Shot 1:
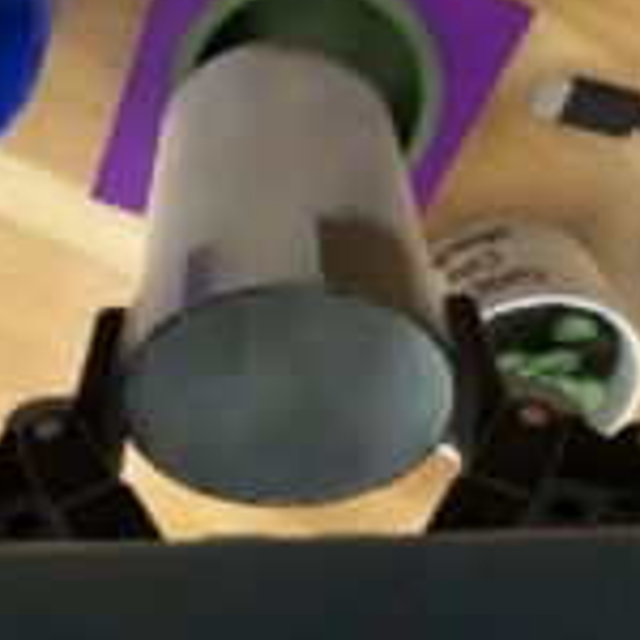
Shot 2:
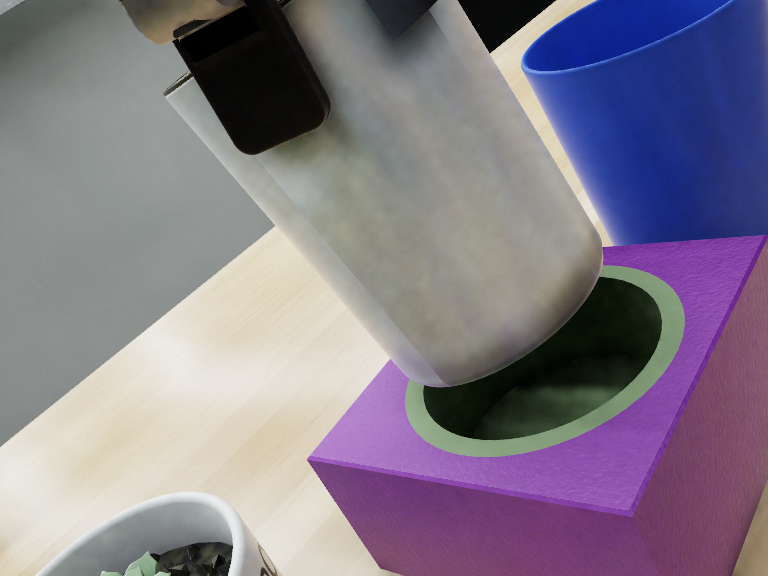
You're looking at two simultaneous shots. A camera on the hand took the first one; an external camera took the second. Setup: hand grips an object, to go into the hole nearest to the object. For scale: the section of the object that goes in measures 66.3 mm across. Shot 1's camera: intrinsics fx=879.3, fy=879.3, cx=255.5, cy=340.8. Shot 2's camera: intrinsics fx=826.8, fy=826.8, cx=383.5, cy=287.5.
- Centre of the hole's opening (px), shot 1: (305, 105)
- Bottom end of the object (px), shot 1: (276, 142)
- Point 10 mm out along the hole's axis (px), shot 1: (307, 119)
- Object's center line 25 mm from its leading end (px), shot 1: (278, 196)
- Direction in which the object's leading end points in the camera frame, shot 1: [-0.01, -0.72, 0.70]
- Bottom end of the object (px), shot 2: (502, 308)
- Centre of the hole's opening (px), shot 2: (536, 350)
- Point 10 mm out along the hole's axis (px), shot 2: (522, 321)
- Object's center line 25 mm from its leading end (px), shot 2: (451, 239)
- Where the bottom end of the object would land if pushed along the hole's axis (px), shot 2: (516, 337)
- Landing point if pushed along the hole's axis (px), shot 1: (275, 128)

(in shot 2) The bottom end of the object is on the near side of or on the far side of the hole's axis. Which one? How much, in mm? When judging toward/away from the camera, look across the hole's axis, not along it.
10.3 mm to the far side

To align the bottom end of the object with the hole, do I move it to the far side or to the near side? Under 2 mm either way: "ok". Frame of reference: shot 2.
Near side

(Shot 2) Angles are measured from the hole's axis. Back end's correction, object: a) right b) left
a

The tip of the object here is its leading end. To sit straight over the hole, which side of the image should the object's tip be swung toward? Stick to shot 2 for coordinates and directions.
Left

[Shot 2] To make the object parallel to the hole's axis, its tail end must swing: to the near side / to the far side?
Near side

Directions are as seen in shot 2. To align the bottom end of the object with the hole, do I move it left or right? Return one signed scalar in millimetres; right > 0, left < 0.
+3.3

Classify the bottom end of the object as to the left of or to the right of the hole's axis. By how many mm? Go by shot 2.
3.3 mm left

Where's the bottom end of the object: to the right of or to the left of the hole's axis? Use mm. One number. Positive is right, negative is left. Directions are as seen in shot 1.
-9.1

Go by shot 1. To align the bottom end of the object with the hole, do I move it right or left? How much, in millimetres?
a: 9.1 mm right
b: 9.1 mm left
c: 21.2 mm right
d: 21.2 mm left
a
